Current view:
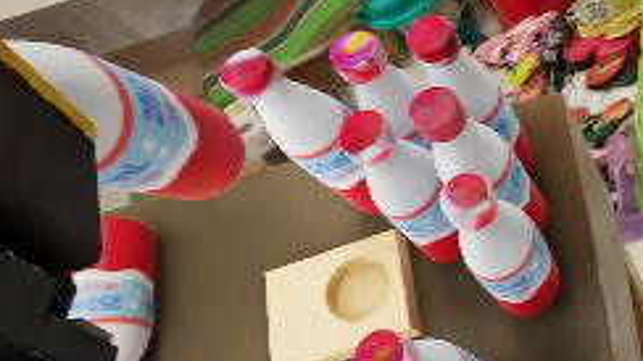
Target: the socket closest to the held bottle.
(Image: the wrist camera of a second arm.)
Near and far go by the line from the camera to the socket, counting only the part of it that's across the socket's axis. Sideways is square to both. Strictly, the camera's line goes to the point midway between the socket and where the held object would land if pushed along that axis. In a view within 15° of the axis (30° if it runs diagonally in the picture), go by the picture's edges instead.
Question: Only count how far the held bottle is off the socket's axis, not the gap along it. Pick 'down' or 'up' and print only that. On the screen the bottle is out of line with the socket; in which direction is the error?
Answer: up
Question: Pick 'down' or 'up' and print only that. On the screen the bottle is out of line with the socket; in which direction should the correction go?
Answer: down
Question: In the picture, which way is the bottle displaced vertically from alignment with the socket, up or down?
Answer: Up
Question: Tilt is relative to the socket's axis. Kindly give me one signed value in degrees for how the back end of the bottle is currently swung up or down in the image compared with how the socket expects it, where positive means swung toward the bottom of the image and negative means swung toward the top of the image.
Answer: +10°
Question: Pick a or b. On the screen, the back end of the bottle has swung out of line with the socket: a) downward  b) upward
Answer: a
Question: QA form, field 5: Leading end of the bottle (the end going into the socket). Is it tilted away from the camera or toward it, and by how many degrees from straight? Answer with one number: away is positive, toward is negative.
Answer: 25°
